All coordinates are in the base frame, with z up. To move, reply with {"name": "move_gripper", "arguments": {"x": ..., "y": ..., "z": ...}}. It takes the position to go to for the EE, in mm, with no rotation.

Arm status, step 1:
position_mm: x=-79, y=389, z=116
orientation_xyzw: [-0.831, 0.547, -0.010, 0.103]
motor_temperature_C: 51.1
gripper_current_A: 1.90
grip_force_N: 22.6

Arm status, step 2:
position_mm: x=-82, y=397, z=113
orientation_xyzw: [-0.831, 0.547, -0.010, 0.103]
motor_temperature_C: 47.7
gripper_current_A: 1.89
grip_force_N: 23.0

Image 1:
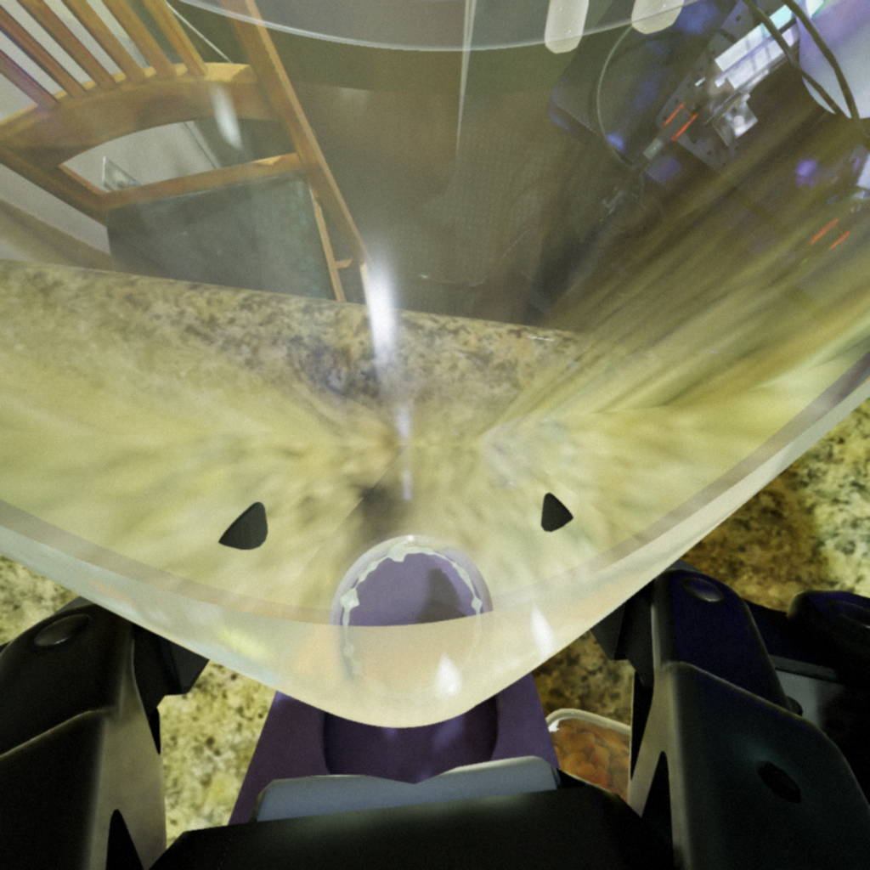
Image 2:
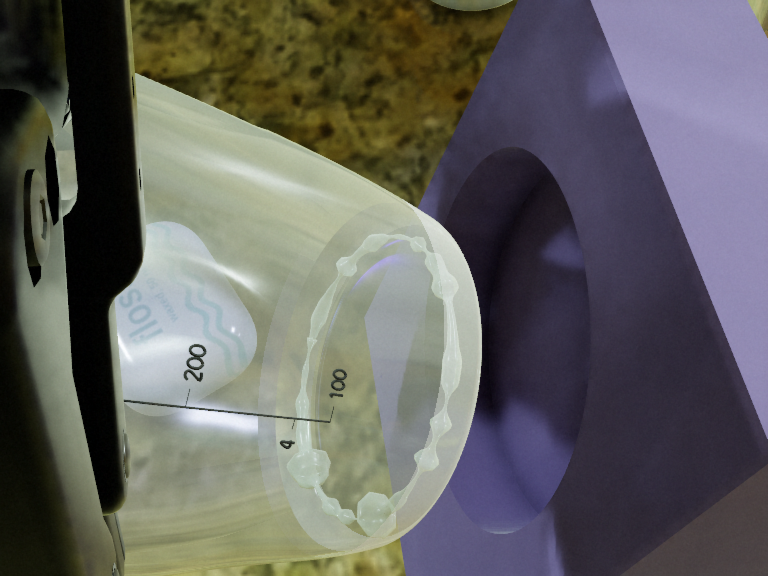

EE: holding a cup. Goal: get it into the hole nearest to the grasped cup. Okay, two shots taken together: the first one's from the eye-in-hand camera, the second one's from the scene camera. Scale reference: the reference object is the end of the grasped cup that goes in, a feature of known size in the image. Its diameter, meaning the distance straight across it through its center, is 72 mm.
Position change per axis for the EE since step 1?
x=-3, y=8, z=-3

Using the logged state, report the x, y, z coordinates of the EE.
x=-82, y=397, z=113

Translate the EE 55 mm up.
{"name": "move_gripper", "arguments": {"x": -82, "y": 397, "z": 168}}
